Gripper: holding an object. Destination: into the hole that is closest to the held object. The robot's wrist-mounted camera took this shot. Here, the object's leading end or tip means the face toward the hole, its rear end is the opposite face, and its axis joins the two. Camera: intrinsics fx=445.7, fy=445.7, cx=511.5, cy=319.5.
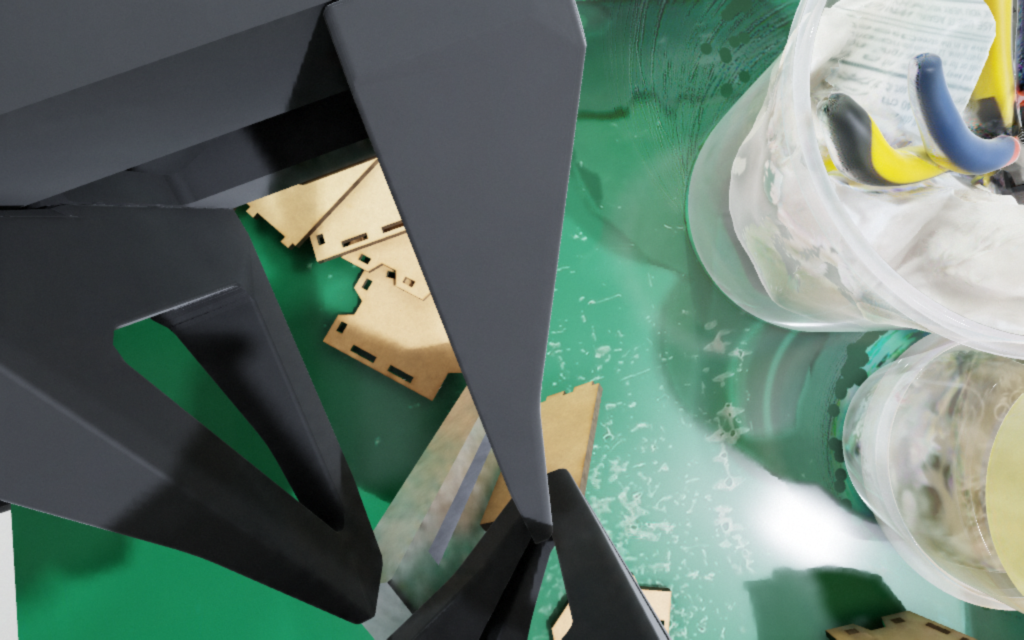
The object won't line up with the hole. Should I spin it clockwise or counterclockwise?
Spin it 2° clockwise.
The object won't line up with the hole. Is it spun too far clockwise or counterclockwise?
It's spun 2° too far counterclockwise.
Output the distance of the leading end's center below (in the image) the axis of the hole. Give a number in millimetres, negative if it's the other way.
-0.2
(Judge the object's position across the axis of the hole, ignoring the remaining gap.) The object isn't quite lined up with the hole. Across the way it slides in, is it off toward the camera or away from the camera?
away
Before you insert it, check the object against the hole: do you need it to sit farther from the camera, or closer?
Closer
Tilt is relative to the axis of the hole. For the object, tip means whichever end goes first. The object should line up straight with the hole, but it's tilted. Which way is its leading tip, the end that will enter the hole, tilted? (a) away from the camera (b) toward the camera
a
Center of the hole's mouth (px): [474, 470]
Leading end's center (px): [508, 460]
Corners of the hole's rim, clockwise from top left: [498, 406], [505, 416], [438, 565], [428, 551]
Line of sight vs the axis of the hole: 56 degrees
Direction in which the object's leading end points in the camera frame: [-0.81, 0.37, 0.45]
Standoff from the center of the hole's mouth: 2.2 mm
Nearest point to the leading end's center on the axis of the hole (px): [480, 468]
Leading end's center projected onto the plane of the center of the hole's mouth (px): [503, 461]
